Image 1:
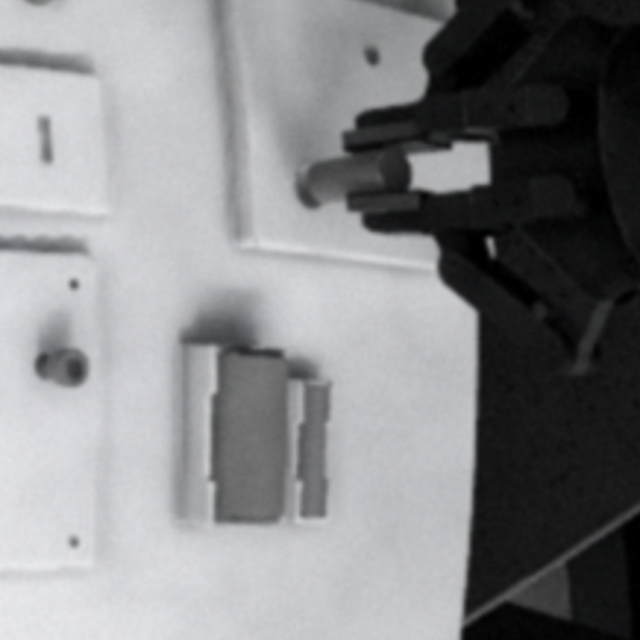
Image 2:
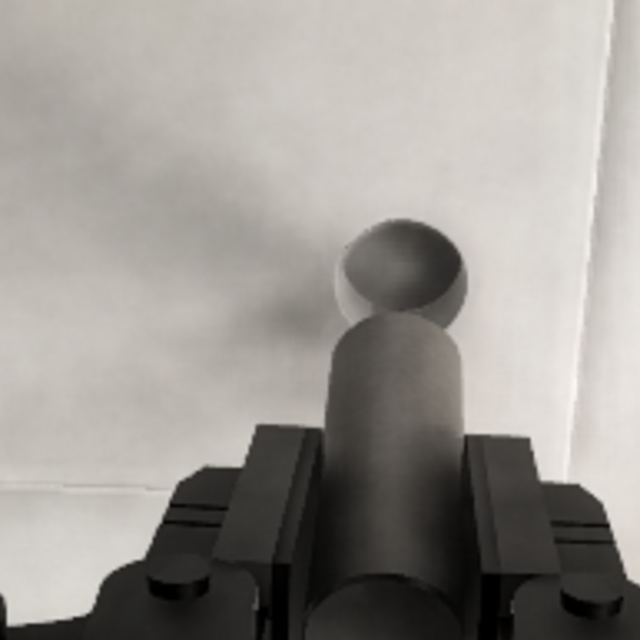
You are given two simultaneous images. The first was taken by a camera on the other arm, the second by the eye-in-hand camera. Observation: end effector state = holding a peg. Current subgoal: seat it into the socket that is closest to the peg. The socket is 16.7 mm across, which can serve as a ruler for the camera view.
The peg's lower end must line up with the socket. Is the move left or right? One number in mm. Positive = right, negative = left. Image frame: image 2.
0.3
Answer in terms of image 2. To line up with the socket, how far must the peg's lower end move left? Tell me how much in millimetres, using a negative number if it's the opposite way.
-0.3
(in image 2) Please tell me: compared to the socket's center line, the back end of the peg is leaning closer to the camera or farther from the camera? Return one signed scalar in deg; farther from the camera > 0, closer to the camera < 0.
11
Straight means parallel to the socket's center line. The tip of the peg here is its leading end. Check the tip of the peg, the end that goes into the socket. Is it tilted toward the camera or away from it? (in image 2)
Toward the camera
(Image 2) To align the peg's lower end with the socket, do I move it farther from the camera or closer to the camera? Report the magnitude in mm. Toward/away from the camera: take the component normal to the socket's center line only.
6.1 mm closer
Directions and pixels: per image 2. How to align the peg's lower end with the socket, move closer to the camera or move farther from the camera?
Closer
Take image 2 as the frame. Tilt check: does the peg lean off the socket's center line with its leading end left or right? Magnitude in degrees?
1° right
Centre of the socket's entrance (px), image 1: [310, 187]
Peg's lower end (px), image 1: [323, 182]
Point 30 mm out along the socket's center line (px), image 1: [362, 182]
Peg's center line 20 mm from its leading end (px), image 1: [351, 177]
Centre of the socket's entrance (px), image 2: [401, 283]
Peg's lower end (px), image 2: [396, 367]
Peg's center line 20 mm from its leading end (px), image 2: [392, 462]
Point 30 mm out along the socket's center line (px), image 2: [399, 368]
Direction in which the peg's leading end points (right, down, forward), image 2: [0.01, -0.56, 0.83]
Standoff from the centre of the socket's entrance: 14.0 mm
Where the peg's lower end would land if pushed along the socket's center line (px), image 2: [397, 328]
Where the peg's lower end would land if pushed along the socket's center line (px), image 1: [299, 185]
